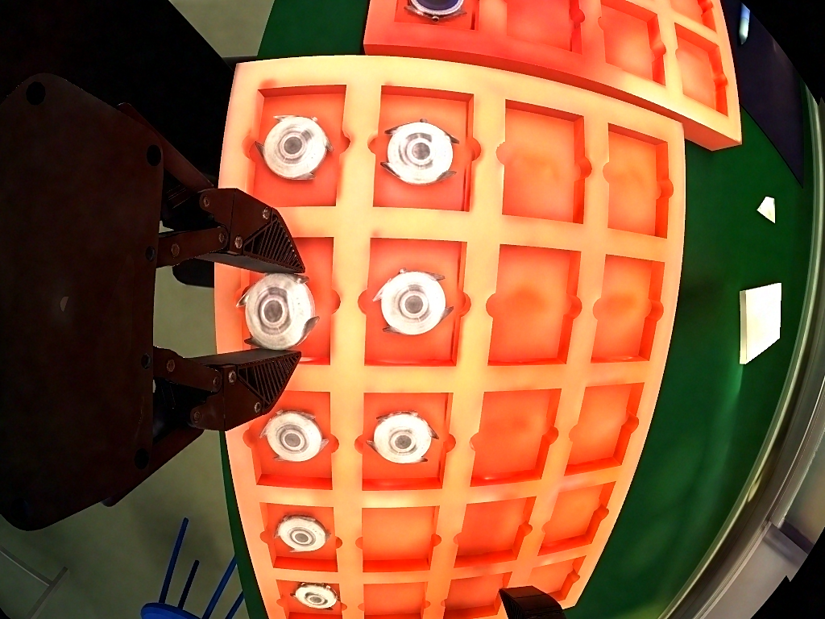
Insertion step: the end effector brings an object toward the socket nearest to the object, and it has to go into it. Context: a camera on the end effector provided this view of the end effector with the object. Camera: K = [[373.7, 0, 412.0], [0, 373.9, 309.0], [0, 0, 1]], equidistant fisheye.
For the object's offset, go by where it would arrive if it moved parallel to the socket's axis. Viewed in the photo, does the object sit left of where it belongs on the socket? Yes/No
No
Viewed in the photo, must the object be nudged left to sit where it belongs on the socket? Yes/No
Yes
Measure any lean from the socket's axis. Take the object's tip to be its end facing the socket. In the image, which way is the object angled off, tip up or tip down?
Tip down
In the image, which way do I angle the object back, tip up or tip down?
Tip up
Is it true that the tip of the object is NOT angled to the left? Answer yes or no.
yes
